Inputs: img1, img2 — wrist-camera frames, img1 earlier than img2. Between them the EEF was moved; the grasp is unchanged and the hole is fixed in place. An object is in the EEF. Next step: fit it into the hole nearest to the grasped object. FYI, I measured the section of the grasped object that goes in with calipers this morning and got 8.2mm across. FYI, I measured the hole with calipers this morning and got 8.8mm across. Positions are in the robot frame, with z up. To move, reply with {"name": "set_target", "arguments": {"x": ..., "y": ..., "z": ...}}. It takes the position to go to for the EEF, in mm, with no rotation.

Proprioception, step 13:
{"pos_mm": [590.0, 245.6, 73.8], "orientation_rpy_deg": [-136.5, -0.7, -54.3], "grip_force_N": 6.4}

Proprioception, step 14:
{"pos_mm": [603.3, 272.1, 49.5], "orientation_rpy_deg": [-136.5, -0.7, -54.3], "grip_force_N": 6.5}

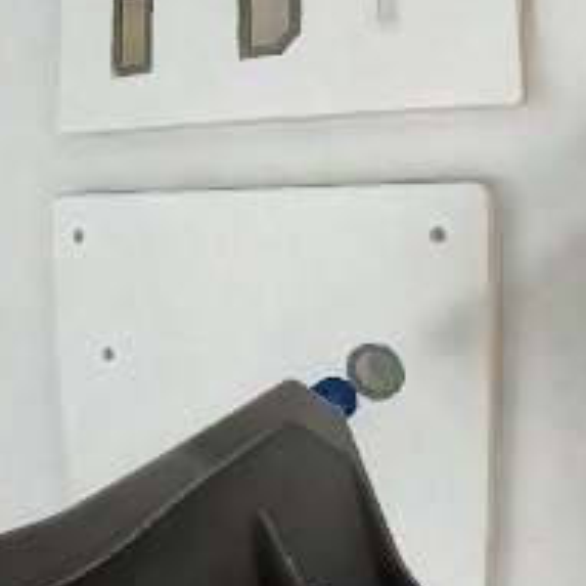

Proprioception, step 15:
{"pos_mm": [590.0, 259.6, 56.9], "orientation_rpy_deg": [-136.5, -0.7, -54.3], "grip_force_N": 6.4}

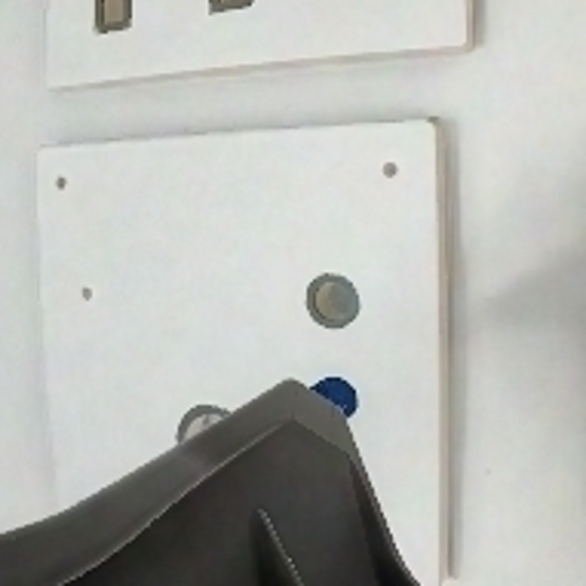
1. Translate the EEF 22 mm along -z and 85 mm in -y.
{"name": "set_target", "arguments": {"x": 590.0, "y": 174.6, "z": 34.9}}
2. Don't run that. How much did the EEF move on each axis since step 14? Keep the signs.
[-13.3, -12.5, 7.4]
